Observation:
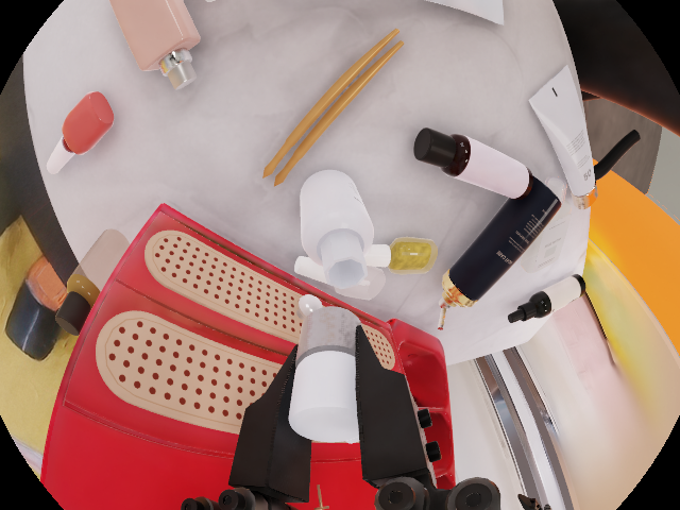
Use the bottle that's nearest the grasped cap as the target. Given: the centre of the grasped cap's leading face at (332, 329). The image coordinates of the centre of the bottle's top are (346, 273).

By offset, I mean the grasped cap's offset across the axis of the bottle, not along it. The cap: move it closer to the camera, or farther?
Closer
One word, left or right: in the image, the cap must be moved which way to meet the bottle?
right
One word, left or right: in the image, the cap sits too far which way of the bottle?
left
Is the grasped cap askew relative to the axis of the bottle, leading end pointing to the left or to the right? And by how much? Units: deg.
5 degrees right
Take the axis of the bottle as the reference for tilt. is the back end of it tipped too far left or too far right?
left
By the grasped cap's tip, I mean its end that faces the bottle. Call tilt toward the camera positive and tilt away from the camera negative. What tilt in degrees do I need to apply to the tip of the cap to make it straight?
+17°
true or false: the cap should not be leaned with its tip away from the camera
true
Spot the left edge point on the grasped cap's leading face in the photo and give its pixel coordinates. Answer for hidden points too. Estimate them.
(302, 332)
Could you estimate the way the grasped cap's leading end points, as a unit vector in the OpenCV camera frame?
[-0.01, -0.41, 0.91]
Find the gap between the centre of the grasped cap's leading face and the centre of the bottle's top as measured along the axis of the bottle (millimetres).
22.4
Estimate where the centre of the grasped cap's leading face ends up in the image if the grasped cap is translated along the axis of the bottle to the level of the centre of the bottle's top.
(326, 290)
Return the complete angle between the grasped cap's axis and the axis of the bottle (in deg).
18
